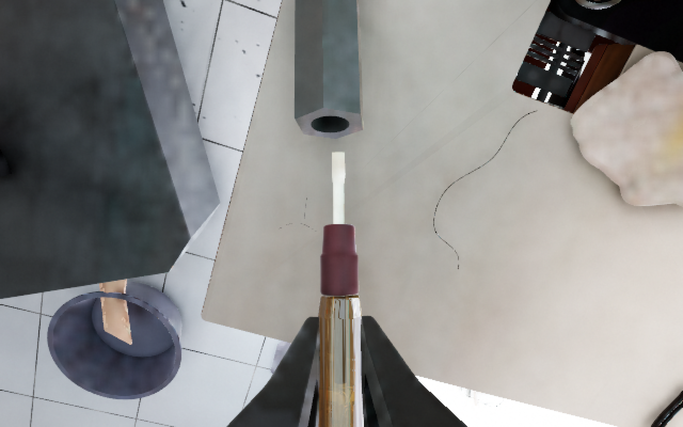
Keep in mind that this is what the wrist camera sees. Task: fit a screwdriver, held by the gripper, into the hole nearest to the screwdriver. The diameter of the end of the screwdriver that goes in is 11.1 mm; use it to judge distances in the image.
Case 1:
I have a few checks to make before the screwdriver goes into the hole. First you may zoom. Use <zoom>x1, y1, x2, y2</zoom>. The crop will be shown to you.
<zoom>220, 30, 480, 290</zoom>
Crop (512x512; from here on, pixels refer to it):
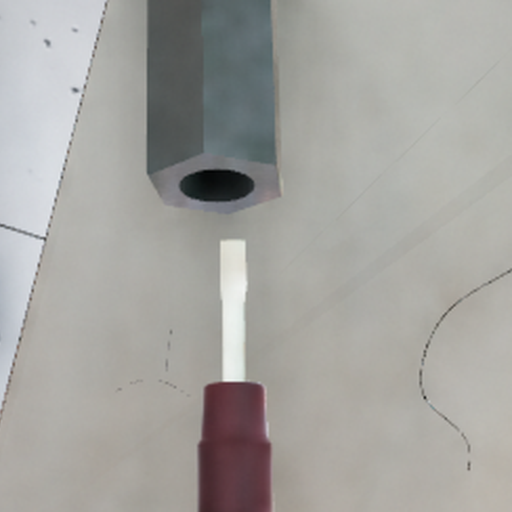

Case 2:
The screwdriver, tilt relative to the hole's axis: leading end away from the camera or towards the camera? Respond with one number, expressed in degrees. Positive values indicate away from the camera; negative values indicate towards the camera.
-5

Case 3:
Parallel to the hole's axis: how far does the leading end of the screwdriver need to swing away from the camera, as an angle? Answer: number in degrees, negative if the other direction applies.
5

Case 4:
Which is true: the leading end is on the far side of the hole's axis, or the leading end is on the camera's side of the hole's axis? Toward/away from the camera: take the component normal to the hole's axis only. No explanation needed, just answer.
camera's side

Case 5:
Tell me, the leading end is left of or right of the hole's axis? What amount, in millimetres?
right, 2 mm

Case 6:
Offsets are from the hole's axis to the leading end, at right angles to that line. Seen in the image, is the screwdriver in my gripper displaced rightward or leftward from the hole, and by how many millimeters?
Rightward, 2 mm

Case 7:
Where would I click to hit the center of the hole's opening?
(217, 186)

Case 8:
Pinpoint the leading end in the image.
(232, 241)

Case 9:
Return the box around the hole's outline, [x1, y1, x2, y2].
[178, 169, 255, 202]

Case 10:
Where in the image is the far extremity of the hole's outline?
(217, 202)

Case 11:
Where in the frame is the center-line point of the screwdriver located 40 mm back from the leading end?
(235, 506)

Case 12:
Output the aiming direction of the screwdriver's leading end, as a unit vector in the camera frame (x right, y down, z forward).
[-0.01, -0.99, 0.13]

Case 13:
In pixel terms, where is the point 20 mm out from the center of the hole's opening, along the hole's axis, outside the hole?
(218, 306)

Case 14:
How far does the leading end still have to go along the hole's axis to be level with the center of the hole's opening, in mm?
11 mm

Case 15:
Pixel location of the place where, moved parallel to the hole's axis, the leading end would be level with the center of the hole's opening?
(231, 177)

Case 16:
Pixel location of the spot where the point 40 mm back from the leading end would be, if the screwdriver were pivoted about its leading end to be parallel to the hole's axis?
(237, 506)
